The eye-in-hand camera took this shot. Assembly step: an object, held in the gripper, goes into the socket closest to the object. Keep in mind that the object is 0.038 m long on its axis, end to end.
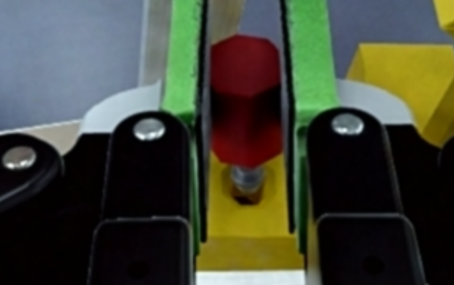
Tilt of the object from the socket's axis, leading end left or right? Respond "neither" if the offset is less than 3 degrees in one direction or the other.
right

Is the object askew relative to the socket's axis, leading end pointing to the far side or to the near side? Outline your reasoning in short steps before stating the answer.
Leading end at (248,187)
30 mm back along its center line: (244,92)
If it were straight, that would be at (268,121)
The difference has a component of 22.8 px to the far side
At about 4.61 px/mm, that's 22.8 / 4.61 = 4.9 mm
Its upper end leans asin(4.9 / 30) = 9° that way, so its leading end points to the near side
Answer: near side

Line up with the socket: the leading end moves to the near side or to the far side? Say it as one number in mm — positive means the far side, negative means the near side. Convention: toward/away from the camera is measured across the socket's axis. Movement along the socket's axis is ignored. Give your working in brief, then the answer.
Leading end at (248,187), socket at (248,182)
Gap along the axis ≈ 2.0 mm
Pushed straight in, it lands at (247,191)
Its miss has a component of 9.1 px to the near side
Scale that way ≈ 4.33 px/mm
Offset = 9.1 / 4.33 = 2.1 mm
Answer: 2.1
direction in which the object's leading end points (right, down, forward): [0.05, 0.79, 0.61]
